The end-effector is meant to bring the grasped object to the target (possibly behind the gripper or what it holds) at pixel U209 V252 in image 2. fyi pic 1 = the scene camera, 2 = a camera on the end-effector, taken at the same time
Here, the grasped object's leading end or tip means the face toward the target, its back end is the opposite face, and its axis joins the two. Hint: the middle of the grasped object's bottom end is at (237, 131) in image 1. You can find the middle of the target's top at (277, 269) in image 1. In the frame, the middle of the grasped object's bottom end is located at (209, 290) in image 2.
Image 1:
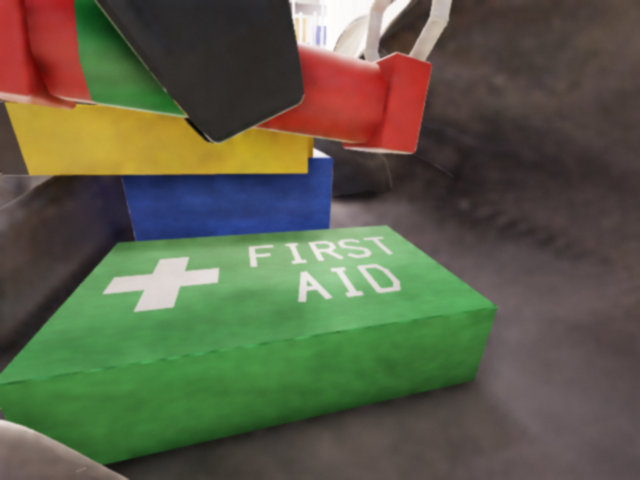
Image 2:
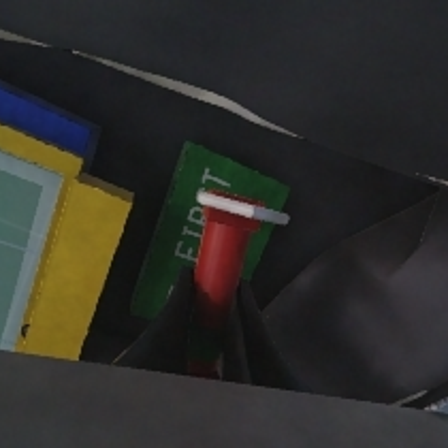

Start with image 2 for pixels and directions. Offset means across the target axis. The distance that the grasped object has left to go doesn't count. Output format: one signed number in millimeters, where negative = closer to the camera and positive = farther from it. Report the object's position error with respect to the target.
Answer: 5
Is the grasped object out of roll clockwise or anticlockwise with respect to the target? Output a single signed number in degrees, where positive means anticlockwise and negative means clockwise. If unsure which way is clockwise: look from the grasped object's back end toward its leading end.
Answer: +8
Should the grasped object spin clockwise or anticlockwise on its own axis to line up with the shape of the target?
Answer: clockwise
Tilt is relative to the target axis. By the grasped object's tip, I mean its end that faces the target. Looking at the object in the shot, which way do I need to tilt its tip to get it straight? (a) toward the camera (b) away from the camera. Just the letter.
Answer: a
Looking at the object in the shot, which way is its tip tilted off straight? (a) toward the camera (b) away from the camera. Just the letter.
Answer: b
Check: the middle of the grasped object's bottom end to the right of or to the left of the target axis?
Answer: left
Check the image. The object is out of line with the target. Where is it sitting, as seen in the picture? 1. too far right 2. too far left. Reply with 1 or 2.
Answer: 2
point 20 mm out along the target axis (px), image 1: (275, 200)
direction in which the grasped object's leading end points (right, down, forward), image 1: [-0.11, 0.96, 0.26]
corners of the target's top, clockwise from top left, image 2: (189, 139), (292, 187), (224, 339), (129, 315)
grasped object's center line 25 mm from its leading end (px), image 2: (214, 306)
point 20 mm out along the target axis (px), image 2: (214, 264)
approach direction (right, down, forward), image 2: [-0.23, -0.43, 0.87]
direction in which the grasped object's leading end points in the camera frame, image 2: [-0.18, -0.30, 0.94]
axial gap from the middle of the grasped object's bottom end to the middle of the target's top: 37 mm
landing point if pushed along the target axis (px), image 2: (200, 264)
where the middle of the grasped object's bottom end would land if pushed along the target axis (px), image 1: (247, 268)
